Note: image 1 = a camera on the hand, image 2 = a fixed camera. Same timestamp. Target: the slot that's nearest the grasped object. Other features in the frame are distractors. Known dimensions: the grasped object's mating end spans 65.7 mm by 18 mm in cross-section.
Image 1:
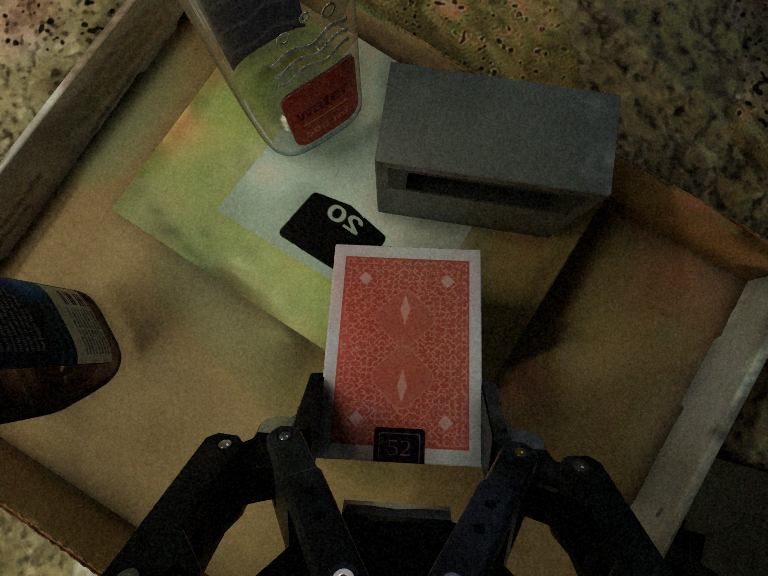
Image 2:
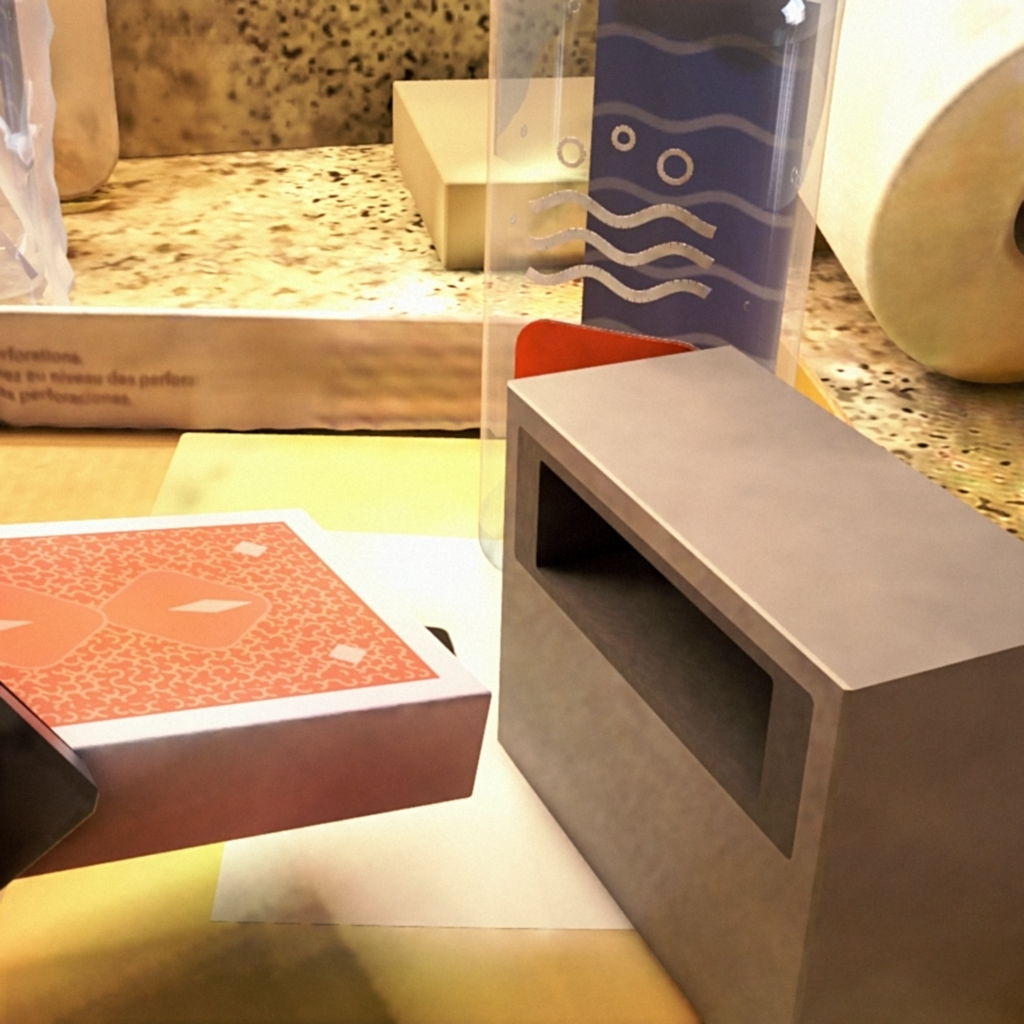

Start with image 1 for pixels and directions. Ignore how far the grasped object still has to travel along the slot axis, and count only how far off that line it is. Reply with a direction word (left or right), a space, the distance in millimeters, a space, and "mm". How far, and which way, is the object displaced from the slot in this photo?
left 30 mm

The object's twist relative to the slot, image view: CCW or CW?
CCW

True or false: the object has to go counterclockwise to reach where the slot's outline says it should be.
False.

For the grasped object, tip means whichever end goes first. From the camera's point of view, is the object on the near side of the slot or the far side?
The far side.

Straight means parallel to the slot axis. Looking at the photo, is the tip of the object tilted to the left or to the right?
To the left.

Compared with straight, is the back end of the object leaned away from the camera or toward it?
Toward the camera

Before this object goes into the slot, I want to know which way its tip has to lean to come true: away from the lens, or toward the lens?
Toward the lens

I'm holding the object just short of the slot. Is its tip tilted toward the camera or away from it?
Away from the camera.
